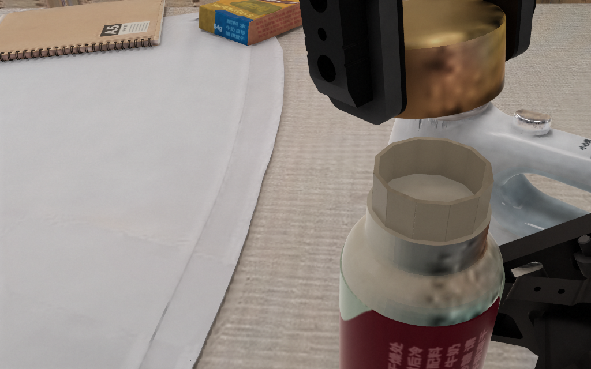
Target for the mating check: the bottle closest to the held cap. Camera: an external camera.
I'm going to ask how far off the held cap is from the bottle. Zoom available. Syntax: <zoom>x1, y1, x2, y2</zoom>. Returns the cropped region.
<zoom>250, 0, 570, 320</zoom>
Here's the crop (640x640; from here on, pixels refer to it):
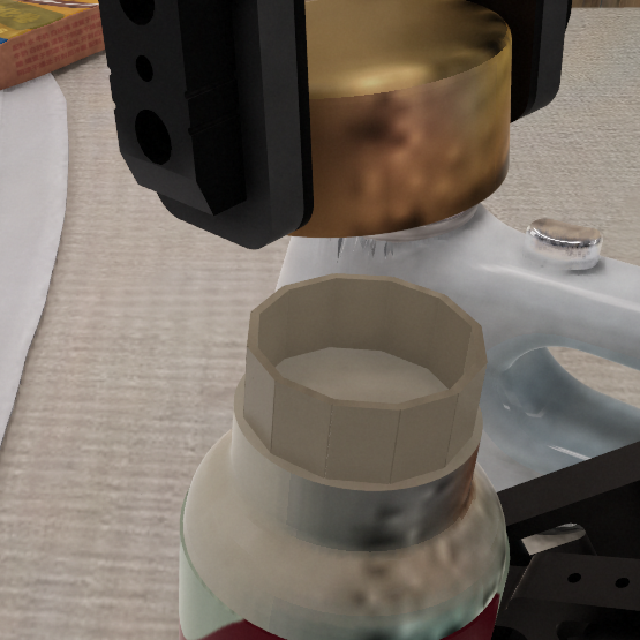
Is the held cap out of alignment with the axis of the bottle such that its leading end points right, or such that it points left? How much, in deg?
right, 7 degrees
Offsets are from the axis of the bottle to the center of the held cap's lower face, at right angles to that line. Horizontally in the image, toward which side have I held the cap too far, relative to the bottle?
The left.
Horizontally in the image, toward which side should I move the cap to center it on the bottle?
The right.
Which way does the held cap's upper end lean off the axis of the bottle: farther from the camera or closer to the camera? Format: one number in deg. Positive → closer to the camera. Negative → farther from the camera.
-4
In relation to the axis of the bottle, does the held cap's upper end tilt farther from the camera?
yes
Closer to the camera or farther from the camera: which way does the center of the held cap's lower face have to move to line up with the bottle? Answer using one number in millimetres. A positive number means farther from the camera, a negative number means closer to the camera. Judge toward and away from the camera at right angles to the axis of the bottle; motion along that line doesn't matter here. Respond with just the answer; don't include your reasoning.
-0.4
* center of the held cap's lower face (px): (348, 172)
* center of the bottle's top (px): (365, 335)
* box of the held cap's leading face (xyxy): [198, 118, 508, 239]
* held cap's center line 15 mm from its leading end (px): (344, 63)
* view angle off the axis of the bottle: 55 degrees
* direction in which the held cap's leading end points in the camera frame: [0.15, 0.85, 0.51]
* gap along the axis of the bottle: 26.0 mm
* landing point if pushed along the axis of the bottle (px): (333, 331)
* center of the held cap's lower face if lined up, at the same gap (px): (383, 176)
